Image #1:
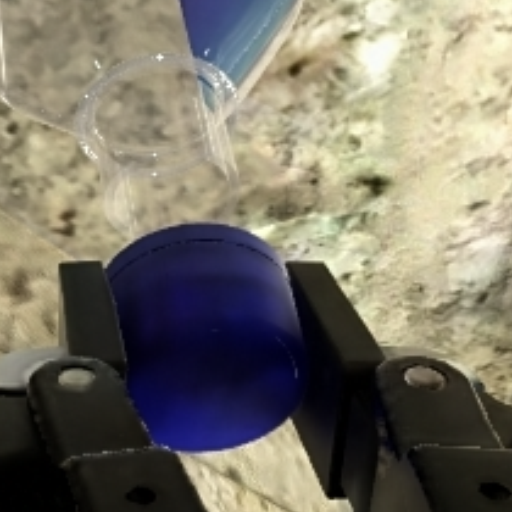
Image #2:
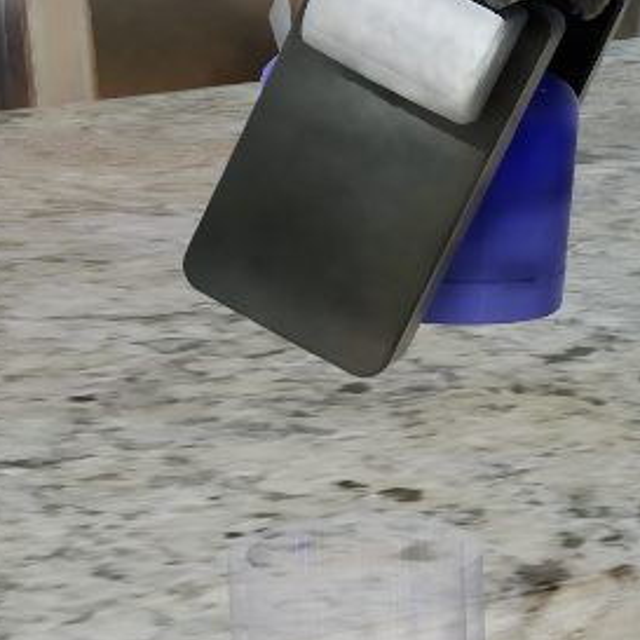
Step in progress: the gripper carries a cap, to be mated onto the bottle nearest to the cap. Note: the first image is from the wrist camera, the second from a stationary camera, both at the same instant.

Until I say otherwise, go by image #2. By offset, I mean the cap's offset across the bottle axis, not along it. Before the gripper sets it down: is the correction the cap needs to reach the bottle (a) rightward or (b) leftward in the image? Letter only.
b
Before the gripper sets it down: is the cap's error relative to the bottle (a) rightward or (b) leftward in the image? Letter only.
a
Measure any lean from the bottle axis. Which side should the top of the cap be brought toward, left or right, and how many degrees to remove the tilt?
Left, 7°
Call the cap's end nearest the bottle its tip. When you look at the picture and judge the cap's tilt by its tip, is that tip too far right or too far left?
The tip is too far left.
